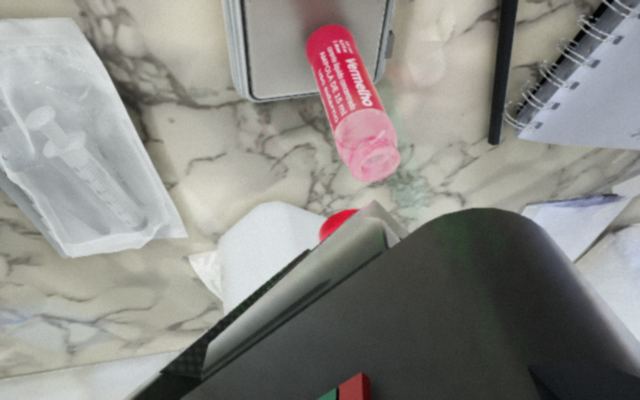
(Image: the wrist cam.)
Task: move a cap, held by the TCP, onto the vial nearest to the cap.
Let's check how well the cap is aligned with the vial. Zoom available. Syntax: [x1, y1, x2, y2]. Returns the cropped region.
[200, 30, 460, 290]
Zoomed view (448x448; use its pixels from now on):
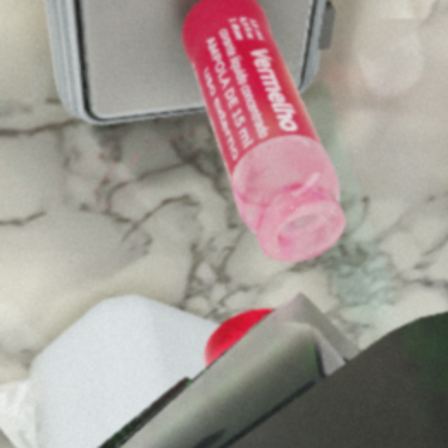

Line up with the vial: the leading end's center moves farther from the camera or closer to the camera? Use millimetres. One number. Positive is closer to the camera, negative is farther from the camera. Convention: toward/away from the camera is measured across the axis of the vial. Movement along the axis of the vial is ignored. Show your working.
Leading end at [257, 349], vial at [303, 235]
Gap along the axis ≈ 25.2 mm
Pushed straight on, it lands at [218, 224]
Its miss has a component of 39.5 px closer to the camera
Scale that way ≈ 3.67 px/mm
Offset = 39.5 / 3.67 = 10.8 mm
So: -10.8

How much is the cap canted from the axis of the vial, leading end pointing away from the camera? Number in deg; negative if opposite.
+15
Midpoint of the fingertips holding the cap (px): [265, 373]
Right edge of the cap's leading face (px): [309, 331]
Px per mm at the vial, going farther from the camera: 3.5
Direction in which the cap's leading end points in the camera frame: [-0.15, -0.62, 0.77]
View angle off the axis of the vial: 53°
